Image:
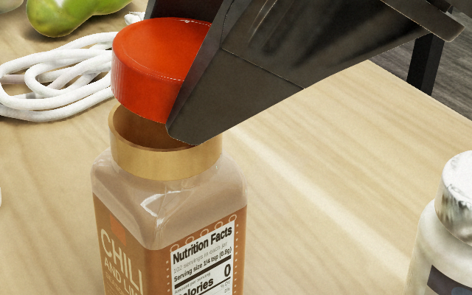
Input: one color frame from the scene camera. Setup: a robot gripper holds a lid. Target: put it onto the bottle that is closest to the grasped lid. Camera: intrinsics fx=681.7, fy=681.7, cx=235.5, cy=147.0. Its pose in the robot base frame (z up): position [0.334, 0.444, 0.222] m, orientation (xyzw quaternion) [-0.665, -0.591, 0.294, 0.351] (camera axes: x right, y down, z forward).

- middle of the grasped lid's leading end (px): (182, 88)
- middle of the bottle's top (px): (164, 117)
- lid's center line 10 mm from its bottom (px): (185, 60)
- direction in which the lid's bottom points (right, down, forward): [-0.14, 0.82, 0.55]
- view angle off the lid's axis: 61°
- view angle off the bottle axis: 57°
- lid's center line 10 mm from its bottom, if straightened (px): (181, 60)
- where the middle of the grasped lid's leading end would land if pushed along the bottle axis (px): (182, 116)
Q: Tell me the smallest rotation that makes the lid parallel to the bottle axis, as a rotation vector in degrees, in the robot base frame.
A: [7, 1, 0]
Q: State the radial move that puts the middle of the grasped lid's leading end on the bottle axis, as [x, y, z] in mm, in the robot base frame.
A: [-0.2, -5.7, 0.0]
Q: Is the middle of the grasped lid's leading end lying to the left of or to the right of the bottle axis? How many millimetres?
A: right, 5.7 mm
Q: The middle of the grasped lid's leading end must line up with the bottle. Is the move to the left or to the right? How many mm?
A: left, 5.7 mm
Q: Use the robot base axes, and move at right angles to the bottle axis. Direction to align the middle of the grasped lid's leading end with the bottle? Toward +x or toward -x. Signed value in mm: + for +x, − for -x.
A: -0.2
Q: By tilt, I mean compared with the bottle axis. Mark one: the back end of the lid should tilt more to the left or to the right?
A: left
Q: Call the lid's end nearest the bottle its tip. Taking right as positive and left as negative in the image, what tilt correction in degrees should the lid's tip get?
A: 7°
